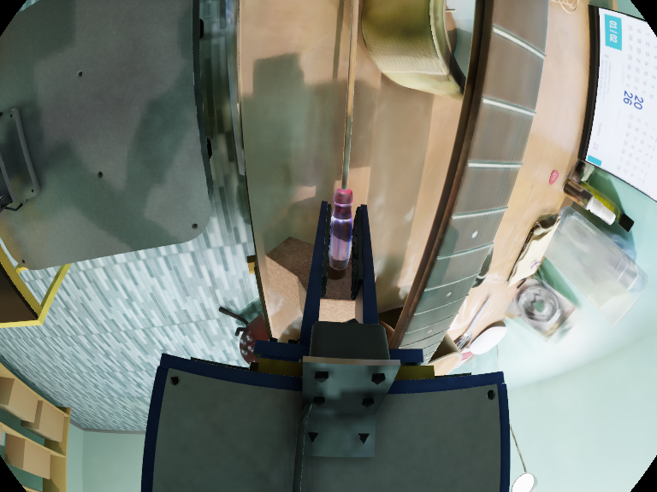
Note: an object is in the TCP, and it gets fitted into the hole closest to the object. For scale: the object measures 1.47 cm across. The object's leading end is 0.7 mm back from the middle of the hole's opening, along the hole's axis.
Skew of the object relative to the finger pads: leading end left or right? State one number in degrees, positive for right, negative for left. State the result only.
2

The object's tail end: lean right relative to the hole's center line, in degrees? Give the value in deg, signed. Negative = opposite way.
1

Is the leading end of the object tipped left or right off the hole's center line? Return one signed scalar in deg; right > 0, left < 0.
-1

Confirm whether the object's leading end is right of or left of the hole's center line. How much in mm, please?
right, 2.2 mm

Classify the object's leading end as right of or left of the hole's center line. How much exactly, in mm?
right, 2.2 mm

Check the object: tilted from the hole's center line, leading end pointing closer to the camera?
yes

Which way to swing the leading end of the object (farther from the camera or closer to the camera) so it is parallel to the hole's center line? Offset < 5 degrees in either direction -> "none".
farther

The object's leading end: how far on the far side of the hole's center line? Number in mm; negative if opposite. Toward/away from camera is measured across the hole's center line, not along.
5.6

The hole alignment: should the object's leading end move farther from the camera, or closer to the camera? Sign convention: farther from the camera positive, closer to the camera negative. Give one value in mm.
-5.6
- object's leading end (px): (338, 266)
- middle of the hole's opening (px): (335, 272)
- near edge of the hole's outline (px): (334, 280)
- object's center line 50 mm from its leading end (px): (343, 200)
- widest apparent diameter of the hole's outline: 22 px
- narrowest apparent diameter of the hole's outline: 15 px
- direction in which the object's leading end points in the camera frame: [-0.04, 0.86, 0.51]
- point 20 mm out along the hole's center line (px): (336, 250)
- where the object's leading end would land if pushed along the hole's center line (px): (338, 266)
